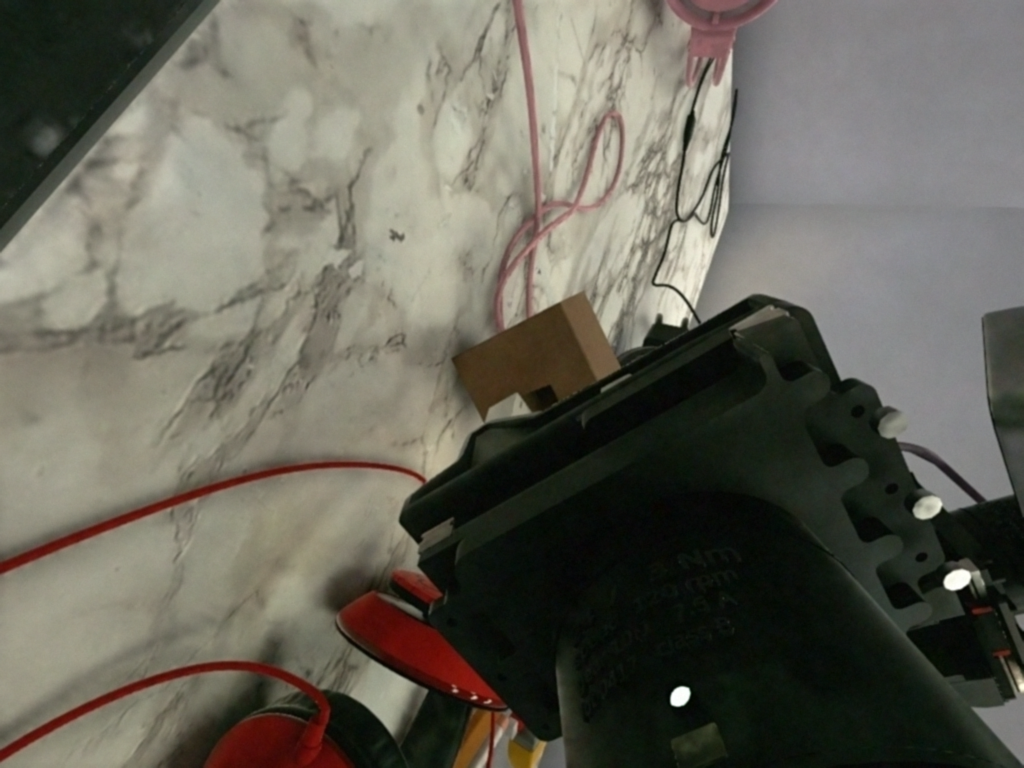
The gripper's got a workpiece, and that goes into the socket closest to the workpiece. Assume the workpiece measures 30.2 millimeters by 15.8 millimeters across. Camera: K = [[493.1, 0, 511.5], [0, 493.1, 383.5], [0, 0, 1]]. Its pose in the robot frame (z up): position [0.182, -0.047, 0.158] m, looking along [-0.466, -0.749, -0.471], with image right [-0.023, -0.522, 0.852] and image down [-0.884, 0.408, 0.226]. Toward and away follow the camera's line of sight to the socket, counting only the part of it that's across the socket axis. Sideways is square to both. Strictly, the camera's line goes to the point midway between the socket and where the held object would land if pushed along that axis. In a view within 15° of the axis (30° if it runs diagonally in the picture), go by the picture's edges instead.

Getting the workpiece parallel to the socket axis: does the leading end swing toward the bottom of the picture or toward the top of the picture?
Down

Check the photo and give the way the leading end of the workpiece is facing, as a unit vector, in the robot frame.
[-0.06, -0.90, -0.43]

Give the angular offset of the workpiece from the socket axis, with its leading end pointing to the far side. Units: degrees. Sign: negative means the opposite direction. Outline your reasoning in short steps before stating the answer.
Leading end at [521, 424]
10 mm back along its center line: [519, 435]
If it were straight, that would be at [510, 433]
The difference has a component of 4.5 px to the near side
At about 1.65 px/mm, that's 4.5 / 1.65 = 2.7 mm
Its rear end leans asin(2.7 / 10) = 16° that way, so its leading end points to the far side
Answer: 16

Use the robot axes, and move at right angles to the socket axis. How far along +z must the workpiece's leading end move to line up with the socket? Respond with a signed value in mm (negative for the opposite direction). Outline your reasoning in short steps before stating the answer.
Move toward the bottom of the picture ≈ 7.5 mm, along [-0.65, 0.05, 0.76]
Move to the far side ≈ 0.8 mm, along [-0.76, 0.06, -0.65]
z: 7.5 × 0.76 + 0.8 × -0.65 = 5.2 mm
Answer: 5.2

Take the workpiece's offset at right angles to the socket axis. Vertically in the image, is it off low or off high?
High

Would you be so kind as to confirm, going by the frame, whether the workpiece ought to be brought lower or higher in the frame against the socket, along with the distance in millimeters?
Lower, 7.5 mm

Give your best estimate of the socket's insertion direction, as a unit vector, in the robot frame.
[-0.08, -1.00, 0.00]

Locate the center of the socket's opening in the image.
[550, 421]

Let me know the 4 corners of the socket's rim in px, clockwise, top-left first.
[519, 396], [550, 384], [581, 446], [549, 455]

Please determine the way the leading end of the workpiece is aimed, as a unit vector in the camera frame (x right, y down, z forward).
[0.11, -0.41, 0.91]

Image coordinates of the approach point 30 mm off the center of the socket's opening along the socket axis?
[519, 447]

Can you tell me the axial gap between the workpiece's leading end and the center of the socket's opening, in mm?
19.9 mm

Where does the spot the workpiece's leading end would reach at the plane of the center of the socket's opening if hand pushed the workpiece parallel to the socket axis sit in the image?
[541, 408]
